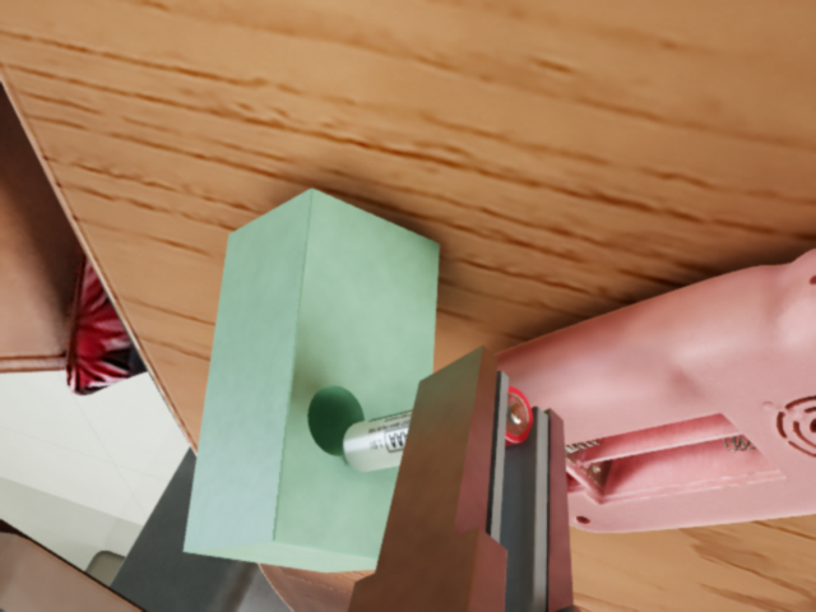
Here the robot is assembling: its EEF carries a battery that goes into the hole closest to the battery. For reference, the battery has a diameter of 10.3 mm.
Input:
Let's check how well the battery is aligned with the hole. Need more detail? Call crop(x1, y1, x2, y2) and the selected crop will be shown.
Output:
crop(280, 370, 470, 560)
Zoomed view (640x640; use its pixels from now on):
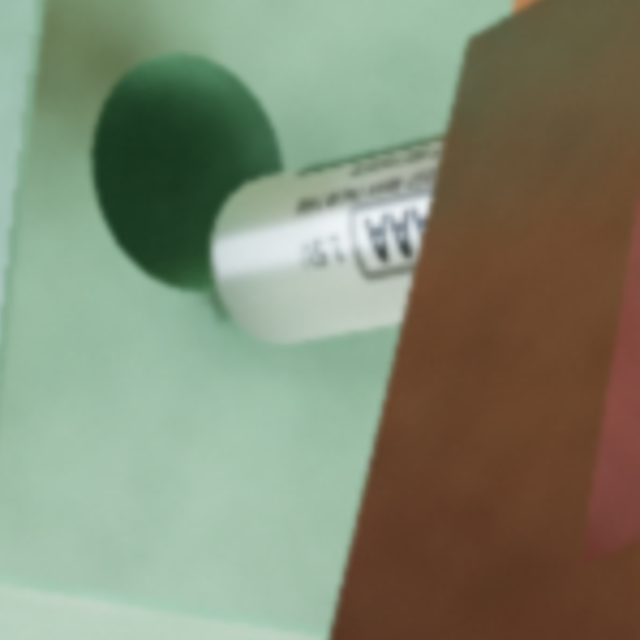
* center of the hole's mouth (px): (190, 171)
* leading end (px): (272, 261)
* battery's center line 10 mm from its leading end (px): (376, 238)
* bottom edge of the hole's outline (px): (216, 289)
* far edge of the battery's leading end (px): (333, 245)
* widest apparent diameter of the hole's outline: 241 px
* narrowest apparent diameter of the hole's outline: 188 px
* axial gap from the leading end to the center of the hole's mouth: 1.3 mm
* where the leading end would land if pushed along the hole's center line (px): (259, 263)
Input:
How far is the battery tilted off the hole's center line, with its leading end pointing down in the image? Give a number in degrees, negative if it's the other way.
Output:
0
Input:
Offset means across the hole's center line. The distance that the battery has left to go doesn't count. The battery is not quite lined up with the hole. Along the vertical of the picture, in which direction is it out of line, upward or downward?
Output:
Downward
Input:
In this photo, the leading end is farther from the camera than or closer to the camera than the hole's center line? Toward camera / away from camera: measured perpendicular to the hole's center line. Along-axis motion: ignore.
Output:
farther
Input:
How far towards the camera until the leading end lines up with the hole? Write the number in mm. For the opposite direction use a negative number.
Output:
3.7
